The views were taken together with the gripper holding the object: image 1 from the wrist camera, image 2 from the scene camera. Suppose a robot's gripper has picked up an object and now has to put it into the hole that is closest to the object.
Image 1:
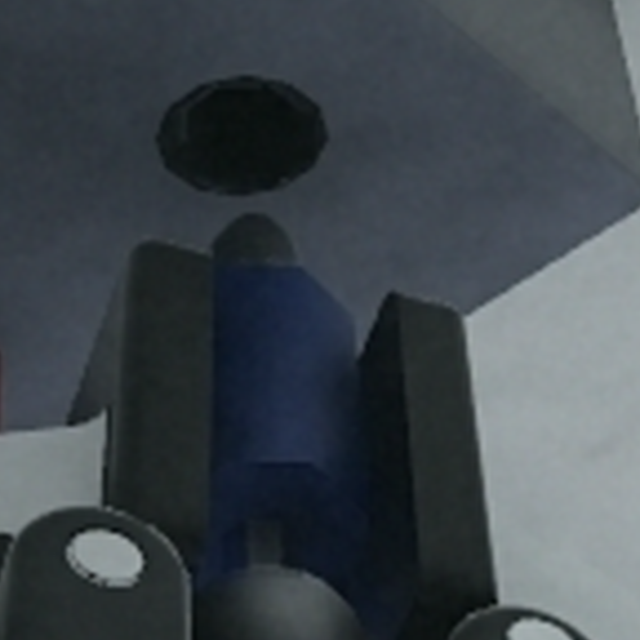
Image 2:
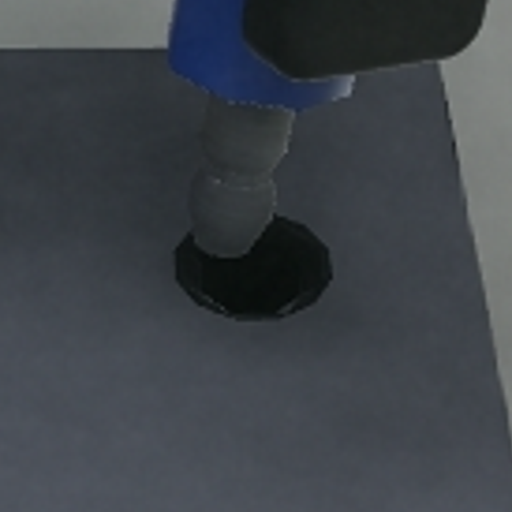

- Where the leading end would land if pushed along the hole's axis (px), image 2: (219, 299)
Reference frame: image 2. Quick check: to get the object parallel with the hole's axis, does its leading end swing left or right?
Right
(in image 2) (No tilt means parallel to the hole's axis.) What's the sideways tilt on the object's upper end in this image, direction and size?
Right, 8°
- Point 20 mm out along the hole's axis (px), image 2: (261, 102)
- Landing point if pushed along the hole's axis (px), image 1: (248, 181)
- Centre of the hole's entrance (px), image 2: (252, 264)
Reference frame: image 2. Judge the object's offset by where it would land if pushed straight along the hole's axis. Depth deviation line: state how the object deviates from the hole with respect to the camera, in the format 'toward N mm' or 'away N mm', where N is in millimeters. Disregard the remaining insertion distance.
toward 5 mm
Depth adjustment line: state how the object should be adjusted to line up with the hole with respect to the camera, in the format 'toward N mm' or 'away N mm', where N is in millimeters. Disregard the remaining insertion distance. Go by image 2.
away 5 mm
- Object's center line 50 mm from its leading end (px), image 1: (262, 585)
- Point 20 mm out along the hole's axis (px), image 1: (255, 305)
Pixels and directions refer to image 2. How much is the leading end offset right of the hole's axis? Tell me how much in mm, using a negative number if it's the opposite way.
-3
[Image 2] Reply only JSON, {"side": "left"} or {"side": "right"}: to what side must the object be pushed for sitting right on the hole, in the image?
{"side": "right"}
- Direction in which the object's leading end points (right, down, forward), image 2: [-0.17, 0.88, 0.45]
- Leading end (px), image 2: (221, 246)
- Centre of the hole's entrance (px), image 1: (242, 137)
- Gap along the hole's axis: 7 mm
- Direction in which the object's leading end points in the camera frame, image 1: [-0.10, -0.45, 0.89]
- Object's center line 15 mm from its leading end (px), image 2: (251, 99)
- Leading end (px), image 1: (252, 235)
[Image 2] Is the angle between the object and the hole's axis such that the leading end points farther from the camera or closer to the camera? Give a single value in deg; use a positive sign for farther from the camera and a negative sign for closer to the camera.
-15
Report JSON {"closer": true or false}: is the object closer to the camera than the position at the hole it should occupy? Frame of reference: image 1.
{"closer": false}
